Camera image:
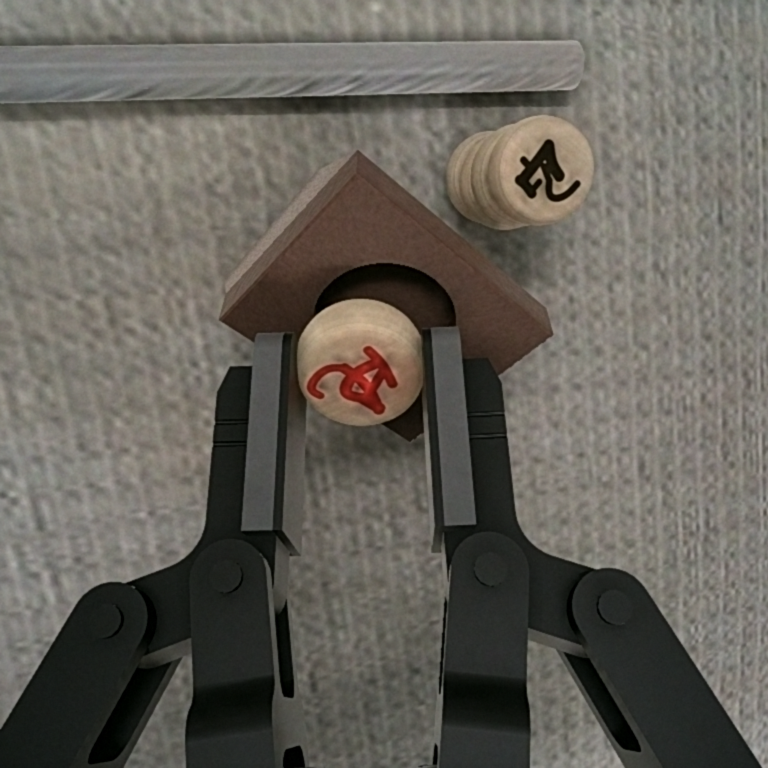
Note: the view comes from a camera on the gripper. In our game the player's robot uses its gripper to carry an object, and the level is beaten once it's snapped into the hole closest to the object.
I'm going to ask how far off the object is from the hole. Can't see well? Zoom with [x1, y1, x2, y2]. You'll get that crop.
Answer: [220, 120, 590, 490]
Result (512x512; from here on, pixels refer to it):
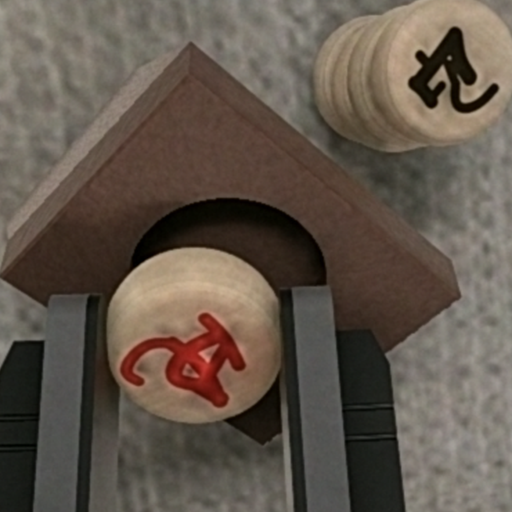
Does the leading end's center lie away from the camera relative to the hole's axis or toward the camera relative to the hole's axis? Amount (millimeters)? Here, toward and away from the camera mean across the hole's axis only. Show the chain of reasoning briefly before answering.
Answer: Leading end at (196, 314), hole at (227, 282)
Gap along the axis ≈ 11.3 mm
Pushed straight in, it lands at (197, 267)
Its miss has a component of 14.0 px toward the camera
Scale that way ≈ 5.26 px/mm
Offset = 14.0 / 5.26 = 2.7 mm
Final answer: toward, 2.7 mm
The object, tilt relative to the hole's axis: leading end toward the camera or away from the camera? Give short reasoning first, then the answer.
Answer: Leading end at (196, 314)
10 mm back along its center line: (194, 355)
If it were straight, that would be at (194, 360)
The difference has a component of 4.7 px toward the camera
At about 5.5 px/mm, that's 4.7 / 5.5 = 0.9 mm
Its rear end leans asin(0.9 / 10) = 5° that way, so its leading end points away from the camera
Final answer: away
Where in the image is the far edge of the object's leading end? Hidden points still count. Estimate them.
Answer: (195, 380)
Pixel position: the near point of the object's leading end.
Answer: (196, 242)
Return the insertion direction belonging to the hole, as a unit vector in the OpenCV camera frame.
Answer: [0.00, -0.67, 0.75]
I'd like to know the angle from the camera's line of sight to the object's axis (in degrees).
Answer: 34 degrees
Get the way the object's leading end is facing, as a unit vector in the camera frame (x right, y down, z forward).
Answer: [0.00, -0.60, 0.80]
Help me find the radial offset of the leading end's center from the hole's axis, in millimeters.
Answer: 5.3 mm
